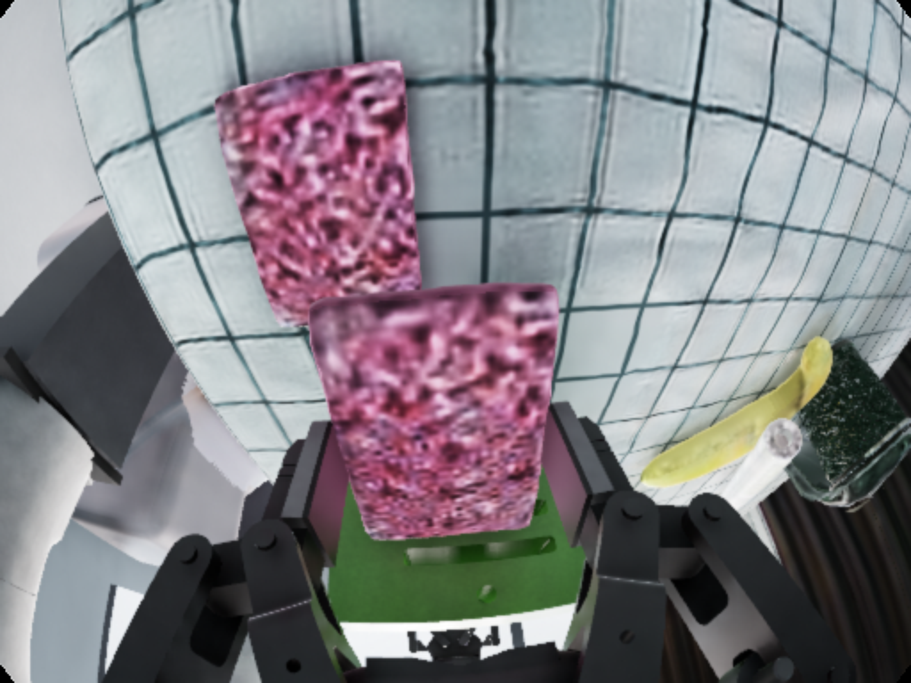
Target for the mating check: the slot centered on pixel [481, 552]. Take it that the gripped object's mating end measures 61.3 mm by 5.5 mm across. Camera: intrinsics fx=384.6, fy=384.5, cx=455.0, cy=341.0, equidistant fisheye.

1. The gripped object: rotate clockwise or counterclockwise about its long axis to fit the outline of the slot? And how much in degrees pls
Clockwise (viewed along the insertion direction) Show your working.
Across its leading end, its midline runs from x=371, y=536 to x=528, y=524
Matched to the slot, that would run from x=371, y=536 to x=528, y=523
So it's rolled about 1° clockwise
Answer: Counterclockwise, 1 degree

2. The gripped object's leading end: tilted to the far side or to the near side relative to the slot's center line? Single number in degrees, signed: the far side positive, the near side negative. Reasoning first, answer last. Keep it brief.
Leading end at x=450, y=532
50 mm back along its center line: x=443, y=435
If it were straight, that would be at x=456, y=472
The difference has a component of 37.0 px to the far side
At about 3.11 px/mm, that's 37.0 / 3.11 = 11.9 mm
Its rear end leans asin(11.9 / 50) = 14° that way, so its leading end points to the near side
Answer: -14

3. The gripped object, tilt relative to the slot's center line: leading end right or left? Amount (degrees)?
Right, 7 degrees
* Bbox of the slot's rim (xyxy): [403, 536, 555, 566]
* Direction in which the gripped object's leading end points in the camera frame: [0.03, 0.89, 0.46]
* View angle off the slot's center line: 17 degrees
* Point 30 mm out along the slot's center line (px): x=490, y=529

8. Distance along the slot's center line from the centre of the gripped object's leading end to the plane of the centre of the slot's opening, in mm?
Can't tell exactly from this far: about 4 to 22 mm. A closer look would settle it.
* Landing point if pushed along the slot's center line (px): x=449, y=545
